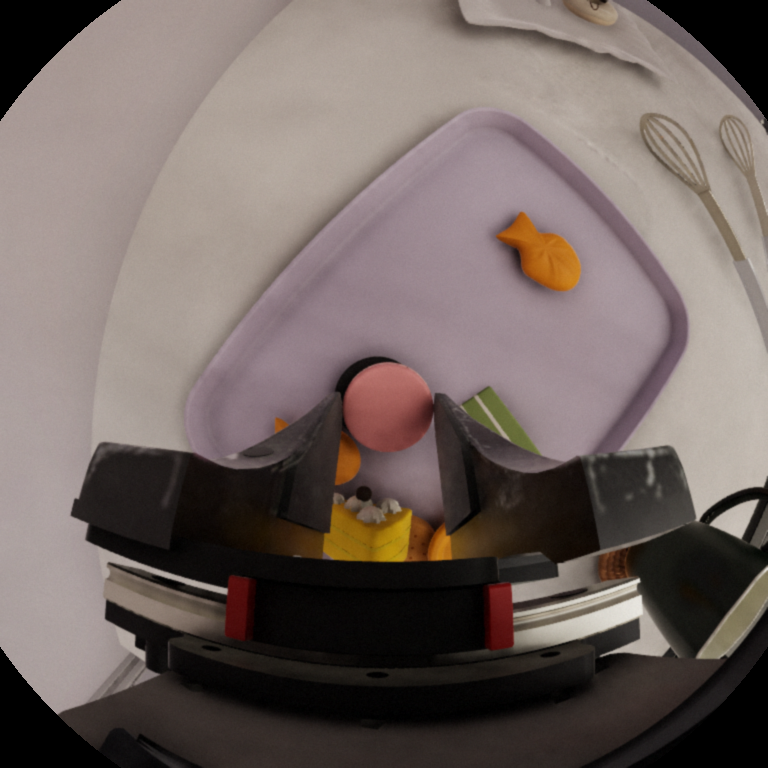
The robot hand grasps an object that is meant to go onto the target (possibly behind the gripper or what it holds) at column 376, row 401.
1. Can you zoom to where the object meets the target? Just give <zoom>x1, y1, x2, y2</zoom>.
<zoom>300, 300, 480, 480</zoom>
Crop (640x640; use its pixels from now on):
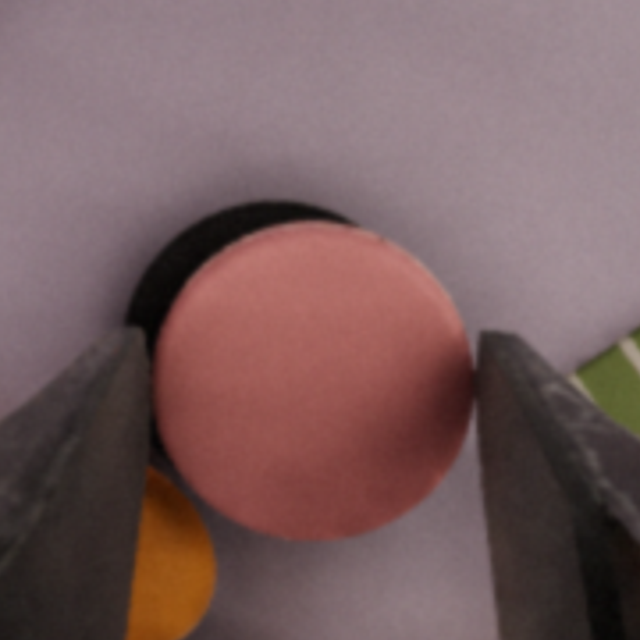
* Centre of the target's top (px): (273, 359)
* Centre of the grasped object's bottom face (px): (314, 373)
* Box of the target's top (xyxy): [120, 202, 429, 509]
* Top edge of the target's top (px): (273, 201)
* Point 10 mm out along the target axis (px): (268, 369)
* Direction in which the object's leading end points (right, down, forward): [0.03, -0.20, 0.98]
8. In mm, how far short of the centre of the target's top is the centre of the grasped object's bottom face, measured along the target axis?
Can't tell exactly when looking along the axis: probably 0 to 9 mm. A look from the side would help.
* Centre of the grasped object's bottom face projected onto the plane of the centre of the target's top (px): (315, 367)
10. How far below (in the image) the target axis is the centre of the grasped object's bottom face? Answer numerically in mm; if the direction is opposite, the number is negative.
1.2
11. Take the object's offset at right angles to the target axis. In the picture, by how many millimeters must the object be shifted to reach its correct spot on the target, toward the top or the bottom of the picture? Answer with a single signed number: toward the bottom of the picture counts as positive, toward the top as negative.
-1.2 mm
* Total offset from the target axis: 6.3 mm
